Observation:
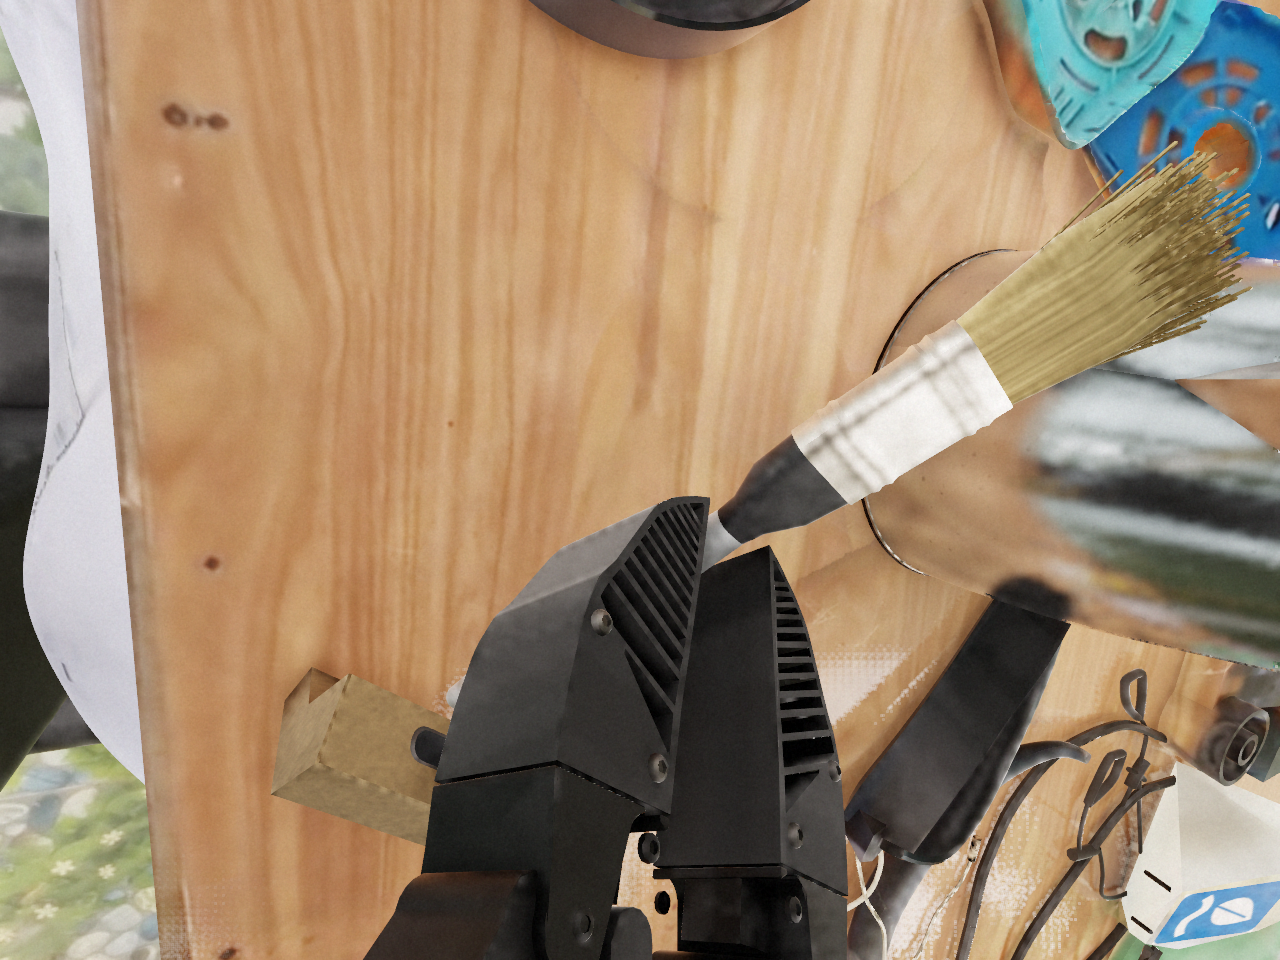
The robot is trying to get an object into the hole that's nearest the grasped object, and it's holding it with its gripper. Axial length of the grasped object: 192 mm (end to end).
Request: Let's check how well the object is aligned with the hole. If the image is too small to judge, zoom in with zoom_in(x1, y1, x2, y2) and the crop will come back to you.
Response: zoom_in(370, 610, 530, 770)
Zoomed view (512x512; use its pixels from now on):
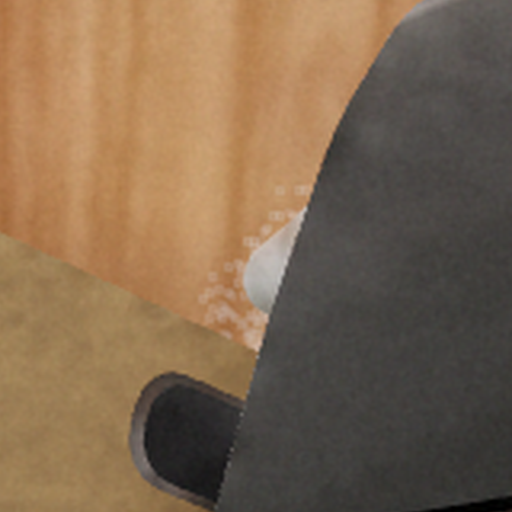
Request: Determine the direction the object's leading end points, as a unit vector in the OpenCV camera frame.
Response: [-0.74, 0.54, 0.39]
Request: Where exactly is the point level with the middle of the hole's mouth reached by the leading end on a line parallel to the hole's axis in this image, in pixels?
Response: (176, 363)
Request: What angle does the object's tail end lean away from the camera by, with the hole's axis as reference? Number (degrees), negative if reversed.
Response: -0.7
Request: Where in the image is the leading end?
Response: (288, 289)
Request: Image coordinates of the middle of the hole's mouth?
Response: (214, 448)
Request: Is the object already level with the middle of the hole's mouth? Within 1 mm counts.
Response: No
